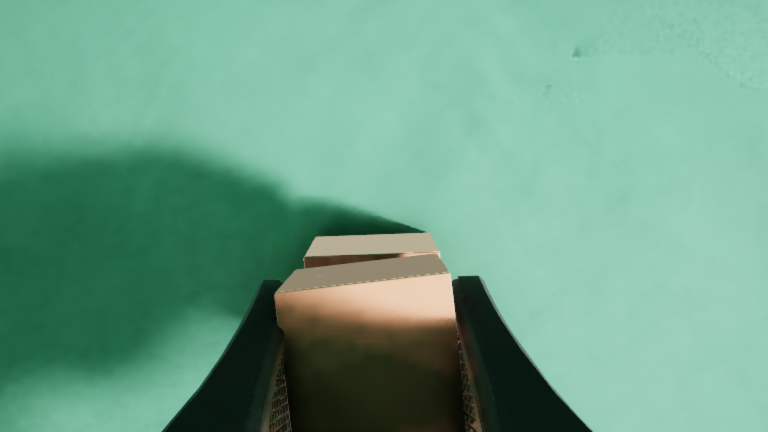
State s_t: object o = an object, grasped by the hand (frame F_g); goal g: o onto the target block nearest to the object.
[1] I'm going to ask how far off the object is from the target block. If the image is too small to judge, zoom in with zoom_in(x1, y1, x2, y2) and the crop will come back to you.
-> zoom_in(260, 142, 550, 432)
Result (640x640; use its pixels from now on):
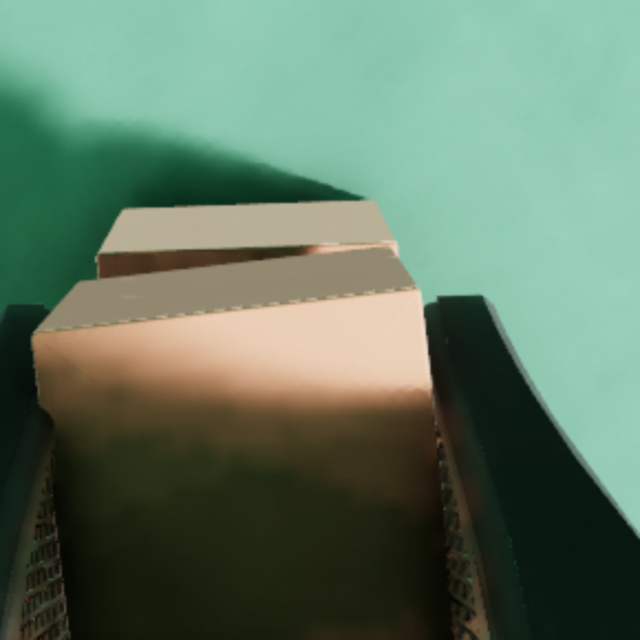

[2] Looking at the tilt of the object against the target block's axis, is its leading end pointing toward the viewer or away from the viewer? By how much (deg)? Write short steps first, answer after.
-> Leading end at (251, 413)
20 mm back along its center line: (249, 465)
If it were straight, that would be at (250, 480)
The difference has a component of 14.7 px toward the viewer
At about 11.47 px/mm, that's 14.7 / 11.47 = 1.3 mm
Its back end leans asin(1.3 / 20) = 4° that way, so its leading end points away from the viewer
Answer: away, 4 degrees

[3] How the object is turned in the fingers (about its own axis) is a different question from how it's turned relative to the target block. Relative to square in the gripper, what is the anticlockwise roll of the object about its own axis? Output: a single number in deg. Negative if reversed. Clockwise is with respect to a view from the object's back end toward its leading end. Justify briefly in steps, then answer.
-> Across its leading end, its midline runs from (94, 431) to (408, 394)
Square in the fingers, that would run from (93, 416) to (409, 409)
So it's rolled about 5° anticlockwise
Answer: 5

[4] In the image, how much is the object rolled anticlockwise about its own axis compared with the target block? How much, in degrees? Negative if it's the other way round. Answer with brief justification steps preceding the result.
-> Across its leading end, its midline runs from (94, 431) to (408, 394)
Matched to the target block, that would run from (93, 418) to (409, 407)
So it's rolled about 5° anticlockwise
Answer: 5
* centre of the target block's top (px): (252, 389)
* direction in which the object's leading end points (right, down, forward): [0.00, -0.06, 1.00]
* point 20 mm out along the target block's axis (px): (251, 449)
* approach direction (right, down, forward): [-0.01, -0.12, 0.99]
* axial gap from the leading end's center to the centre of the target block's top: 8.5 mm
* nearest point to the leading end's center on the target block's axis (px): (252, 412)
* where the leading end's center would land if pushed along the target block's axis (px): (251, 389)
